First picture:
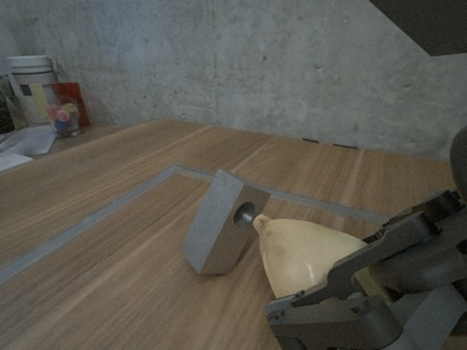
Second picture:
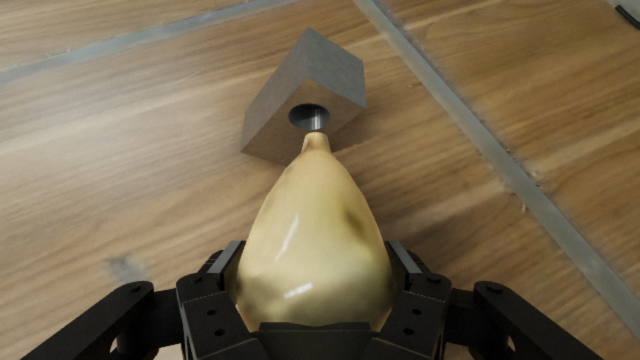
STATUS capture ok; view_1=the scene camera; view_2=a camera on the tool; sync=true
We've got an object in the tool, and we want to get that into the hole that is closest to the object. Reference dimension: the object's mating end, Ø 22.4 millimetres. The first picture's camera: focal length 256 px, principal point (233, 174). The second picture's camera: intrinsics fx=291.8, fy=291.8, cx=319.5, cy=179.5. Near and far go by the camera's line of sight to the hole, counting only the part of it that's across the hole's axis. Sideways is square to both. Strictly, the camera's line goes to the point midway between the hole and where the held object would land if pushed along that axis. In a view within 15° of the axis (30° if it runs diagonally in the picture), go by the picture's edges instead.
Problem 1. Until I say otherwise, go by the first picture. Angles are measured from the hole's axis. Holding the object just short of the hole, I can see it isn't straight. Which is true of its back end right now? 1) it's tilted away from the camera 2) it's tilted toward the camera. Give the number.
1
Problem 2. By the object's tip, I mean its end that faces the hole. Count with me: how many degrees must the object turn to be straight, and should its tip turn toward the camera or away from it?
5.7 degrees, away from the camera.
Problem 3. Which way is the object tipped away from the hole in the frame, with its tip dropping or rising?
rising
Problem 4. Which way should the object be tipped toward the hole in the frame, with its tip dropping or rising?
dropping
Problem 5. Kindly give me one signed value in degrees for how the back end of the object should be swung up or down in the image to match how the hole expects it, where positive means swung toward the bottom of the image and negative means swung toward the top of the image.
-5.1°
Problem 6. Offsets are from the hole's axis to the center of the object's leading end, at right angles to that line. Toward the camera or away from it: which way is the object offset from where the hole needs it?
Away
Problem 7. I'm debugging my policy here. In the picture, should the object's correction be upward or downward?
Downward
